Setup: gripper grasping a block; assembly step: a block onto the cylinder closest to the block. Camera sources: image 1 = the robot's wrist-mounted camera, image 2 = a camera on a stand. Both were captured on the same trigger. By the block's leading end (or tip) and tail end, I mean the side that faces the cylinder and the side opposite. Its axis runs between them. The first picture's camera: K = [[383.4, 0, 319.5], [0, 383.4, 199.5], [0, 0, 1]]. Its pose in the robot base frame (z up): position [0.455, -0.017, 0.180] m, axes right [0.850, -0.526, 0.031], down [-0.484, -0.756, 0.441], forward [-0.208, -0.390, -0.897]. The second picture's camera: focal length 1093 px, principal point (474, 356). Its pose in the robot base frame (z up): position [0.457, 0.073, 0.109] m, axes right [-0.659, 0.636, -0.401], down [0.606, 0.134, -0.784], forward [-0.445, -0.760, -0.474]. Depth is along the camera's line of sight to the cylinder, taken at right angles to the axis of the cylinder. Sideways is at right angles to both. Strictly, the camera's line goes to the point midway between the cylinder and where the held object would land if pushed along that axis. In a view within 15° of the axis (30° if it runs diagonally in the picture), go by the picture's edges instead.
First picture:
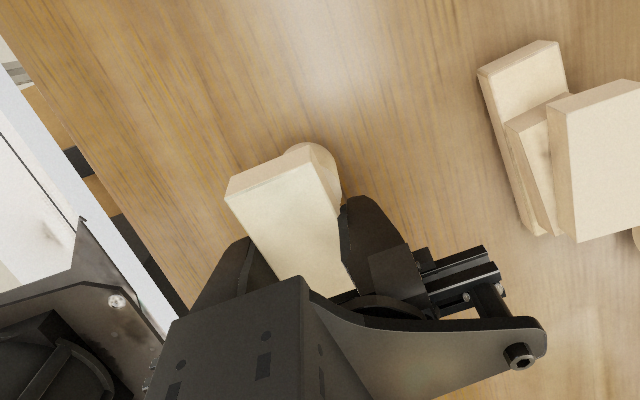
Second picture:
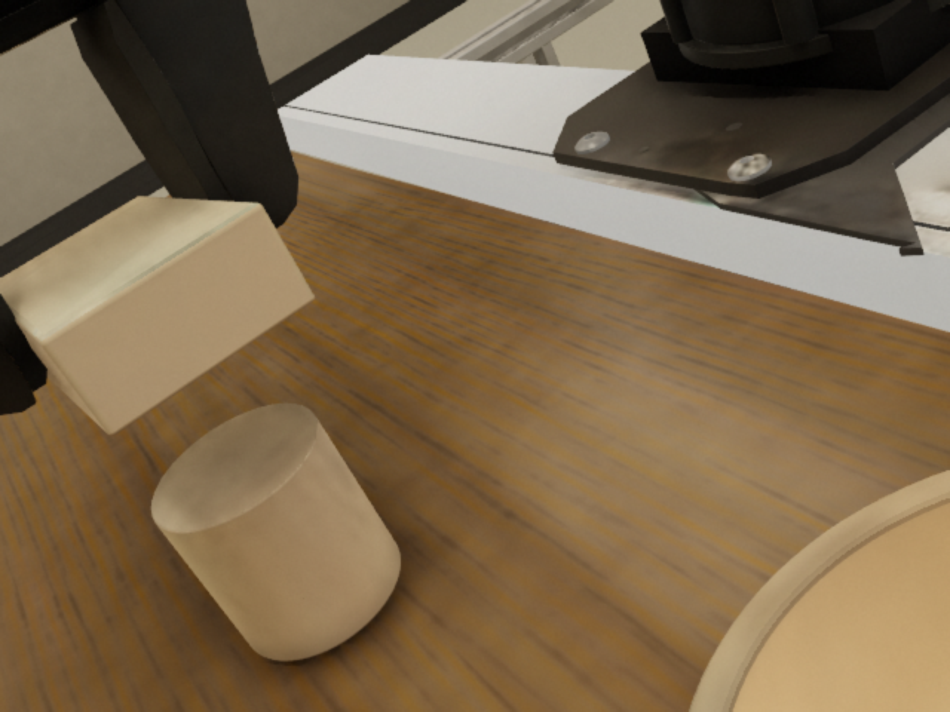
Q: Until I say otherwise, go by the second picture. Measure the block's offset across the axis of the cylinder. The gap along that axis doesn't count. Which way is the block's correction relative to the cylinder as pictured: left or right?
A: Left

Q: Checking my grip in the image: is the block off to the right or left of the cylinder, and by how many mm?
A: Right, 1.3 mm
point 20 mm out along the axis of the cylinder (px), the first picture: (308, 218)
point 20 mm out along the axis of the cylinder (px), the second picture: (163, 362)
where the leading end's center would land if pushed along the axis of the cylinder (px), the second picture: (237, 455)
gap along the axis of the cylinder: 23.8 mm
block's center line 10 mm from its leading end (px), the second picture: (117, 277)

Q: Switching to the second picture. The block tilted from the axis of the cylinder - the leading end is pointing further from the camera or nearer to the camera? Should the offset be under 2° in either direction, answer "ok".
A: nearer

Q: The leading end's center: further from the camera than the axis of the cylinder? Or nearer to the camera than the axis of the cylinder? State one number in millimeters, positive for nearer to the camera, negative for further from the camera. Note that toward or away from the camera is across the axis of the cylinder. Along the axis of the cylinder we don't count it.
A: -1.3
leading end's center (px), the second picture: (155, 334)
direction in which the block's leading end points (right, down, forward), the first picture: [-0.05, -0.52, 0.85]
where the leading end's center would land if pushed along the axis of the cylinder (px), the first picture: (306, 199)
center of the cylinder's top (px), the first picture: (308, 195)
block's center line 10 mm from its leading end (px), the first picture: (306, 243)
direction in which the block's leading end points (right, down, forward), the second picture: [0.43, 0.81, 0.39]
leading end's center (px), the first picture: (306, 226)
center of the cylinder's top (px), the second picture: (232, 462)

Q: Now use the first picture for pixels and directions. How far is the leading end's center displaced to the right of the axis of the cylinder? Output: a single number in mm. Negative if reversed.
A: -0.8

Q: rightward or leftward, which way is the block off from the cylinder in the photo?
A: leftward

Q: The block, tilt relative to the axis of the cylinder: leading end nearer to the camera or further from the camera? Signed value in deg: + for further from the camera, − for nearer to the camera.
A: -5.4

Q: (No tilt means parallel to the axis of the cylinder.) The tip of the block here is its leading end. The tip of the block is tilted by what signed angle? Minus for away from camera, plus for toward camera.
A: +5.4°
